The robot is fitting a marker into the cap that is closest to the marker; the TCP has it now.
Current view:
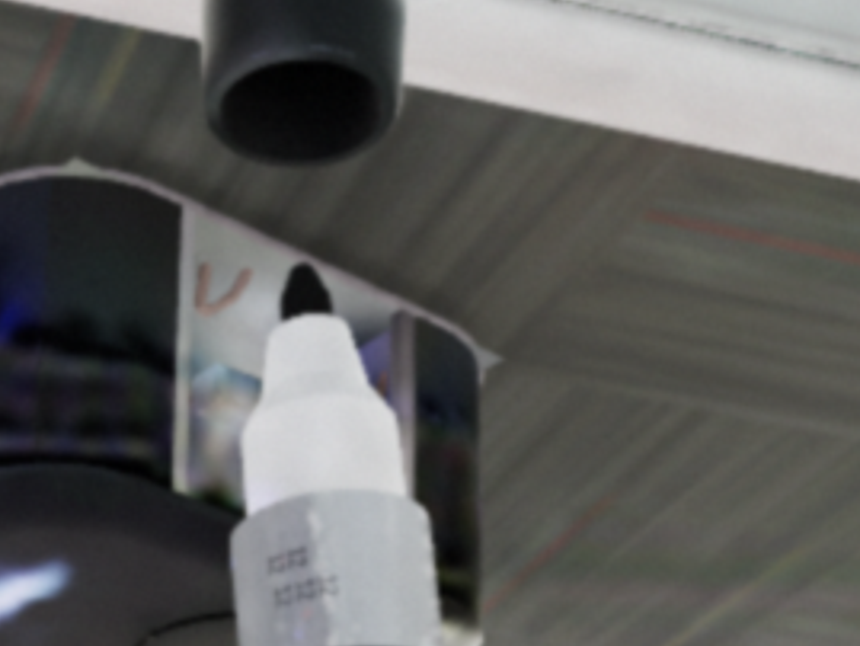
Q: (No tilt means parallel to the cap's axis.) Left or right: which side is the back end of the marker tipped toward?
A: Right
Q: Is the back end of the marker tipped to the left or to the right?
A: right
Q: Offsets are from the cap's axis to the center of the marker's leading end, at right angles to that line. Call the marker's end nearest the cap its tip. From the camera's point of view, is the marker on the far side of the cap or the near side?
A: The far side
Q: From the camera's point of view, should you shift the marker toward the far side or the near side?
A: The near side
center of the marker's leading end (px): (301, 265)
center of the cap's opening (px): (301, 111)
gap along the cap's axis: 11.6 mm
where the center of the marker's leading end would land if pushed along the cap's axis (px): (303, 146)
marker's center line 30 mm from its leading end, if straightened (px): (296, 597)
